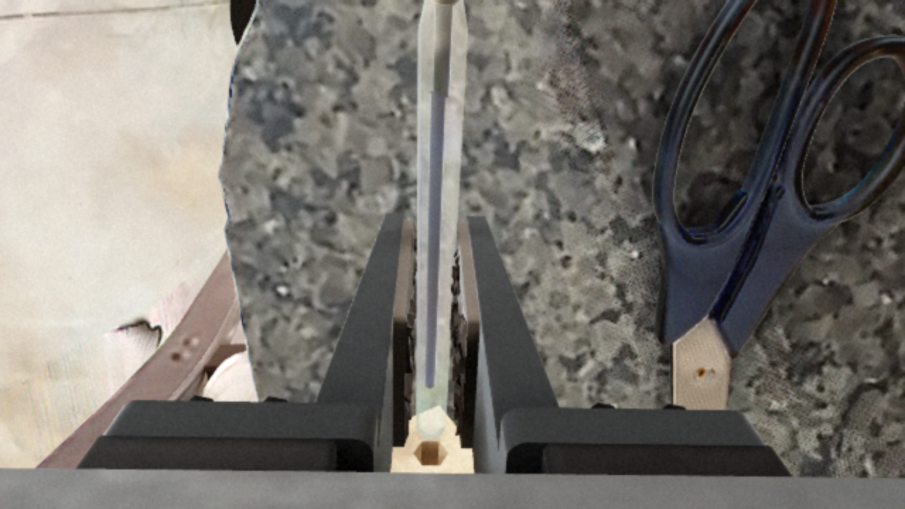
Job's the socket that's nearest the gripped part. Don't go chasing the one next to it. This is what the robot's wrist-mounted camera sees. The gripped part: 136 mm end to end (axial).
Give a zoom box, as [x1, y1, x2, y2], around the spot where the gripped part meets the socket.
[360, 350, 510, 500]
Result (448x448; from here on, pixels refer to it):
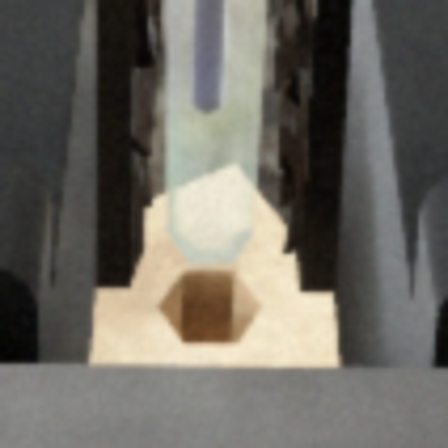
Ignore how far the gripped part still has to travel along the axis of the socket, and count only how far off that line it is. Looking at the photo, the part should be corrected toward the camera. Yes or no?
Yes
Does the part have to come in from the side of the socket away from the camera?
Yes
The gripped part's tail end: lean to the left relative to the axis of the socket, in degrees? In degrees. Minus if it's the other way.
+1
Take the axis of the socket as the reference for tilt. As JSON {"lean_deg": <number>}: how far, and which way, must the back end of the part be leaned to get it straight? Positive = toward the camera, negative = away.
{"lean_deg": -9}
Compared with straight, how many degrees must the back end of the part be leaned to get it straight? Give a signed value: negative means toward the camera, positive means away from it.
+9°
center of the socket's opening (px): (210, 306)
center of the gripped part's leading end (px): (210, 231)
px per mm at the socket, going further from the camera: 8.9
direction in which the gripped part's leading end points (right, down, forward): [-0.04, 0.73, 0.68]
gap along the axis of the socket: 2.2 mm
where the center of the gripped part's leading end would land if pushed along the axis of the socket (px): (209, 248)
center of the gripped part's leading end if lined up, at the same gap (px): (210, 290)
